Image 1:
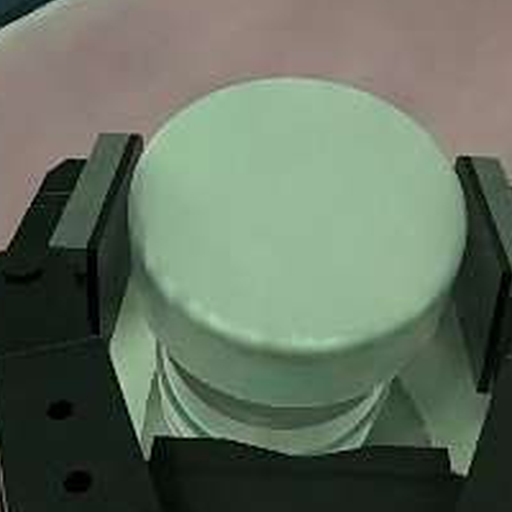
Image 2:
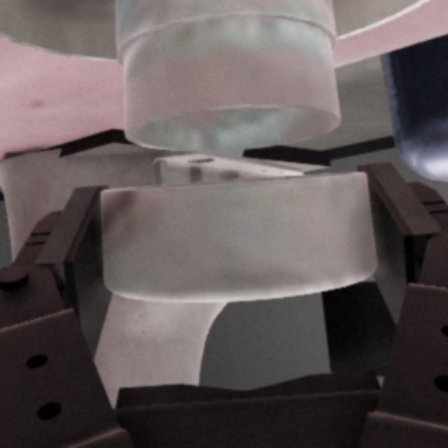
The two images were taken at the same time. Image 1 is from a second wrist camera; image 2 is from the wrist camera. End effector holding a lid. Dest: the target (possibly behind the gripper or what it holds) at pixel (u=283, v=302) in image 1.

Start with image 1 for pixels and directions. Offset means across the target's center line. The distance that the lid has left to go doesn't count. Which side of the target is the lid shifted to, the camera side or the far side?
The far side, 4.3 mm.
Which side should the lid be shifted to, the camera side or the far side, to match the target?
The camera side, 4.3 mm.
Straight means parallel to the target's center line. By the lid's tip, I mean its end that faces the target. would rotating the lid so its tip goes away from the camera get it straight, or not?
yes
